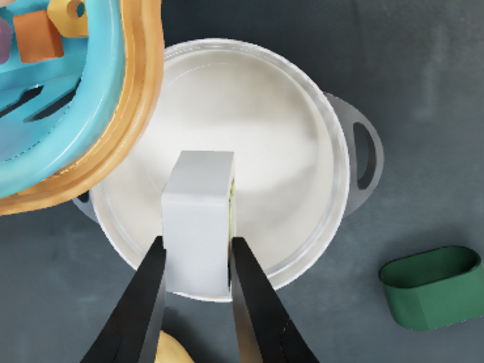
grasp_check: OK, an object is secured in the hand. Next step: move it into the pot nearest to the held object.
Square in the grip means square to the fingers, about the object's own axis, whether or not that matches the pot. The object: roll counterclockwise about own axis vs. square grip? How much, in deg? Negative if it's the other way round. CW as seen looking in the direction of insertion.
+4

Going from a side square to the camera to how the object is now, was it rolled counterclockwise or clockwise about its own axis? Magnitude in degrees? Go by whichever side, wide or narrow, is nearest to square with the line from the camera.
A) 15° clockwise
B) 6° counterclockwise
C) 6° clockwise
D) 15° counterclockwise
D

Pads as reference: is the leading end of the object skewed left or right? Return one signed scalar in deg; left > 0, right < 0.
-9

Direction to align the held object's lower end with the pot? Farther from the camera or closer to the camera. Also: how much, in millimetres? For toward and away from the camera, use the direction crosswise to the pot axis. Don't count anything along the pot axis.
Closer, 5.3 mm

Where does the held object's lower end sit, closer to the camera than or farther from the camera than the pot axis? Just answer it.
Farther

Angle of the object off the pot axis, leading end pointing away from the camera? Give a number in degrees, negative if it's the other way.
-11

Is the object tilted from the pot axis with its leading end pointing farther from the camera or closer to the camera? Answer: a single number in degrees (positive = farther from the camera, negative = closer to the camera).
-11
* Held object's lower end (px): x=209, y=190
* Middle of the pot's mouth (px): x=214, y=170
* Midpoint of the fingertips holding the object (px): x=194, y=246
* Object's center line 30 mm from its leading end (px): x=198, y=236
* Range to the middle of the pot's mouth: 18.2 cm
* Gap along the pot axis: 9.8 mm
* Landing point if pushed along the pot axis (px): x=211, y=182
